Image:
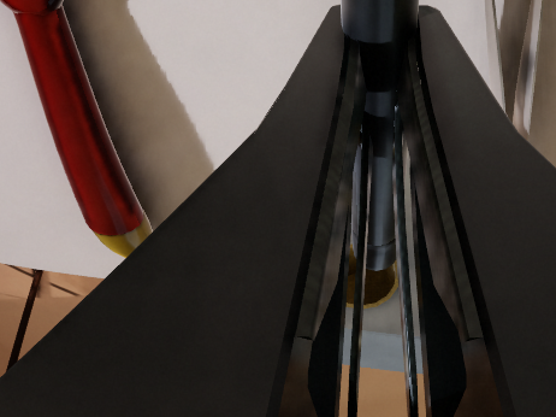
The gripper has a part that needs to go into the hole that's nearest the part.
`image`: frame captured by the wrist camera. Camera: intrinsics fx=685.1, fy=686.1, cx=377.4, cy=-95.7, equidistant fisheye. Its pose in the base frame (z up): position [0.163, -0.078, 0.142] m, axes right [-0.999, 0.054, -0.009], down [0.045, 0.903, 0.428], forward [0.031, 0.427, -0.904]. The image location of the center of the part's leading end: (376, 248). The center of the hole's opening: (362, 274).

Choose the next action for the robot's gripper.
Tilt the part's tail end 2 degrees left and 13 degrees away from the camera, pivoting on its leading end. Move the part 0.37 cm left and 0.21 cm towards the camera. Then push it straight in.
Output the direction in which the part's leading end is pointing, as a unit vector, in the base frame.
[0.06, 0.98, -0.21]
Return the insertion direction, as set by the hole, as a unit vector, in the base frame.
[0.00, 1.00, 0.00]
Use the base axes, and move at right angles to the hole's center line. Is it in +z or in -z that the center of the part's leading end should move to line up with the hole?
+z
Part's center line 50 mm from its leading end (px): (377, 119)
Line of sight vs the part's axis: 24 degrees
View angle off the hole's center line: 34 degrees
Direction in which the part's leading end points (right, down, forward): [-0.01, 0.79, 0.61]
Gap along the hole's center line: 0.64 cm
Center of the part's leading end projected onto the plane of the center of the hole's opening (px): (378, 265)
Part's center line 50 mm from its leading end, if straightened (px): (359, 70)
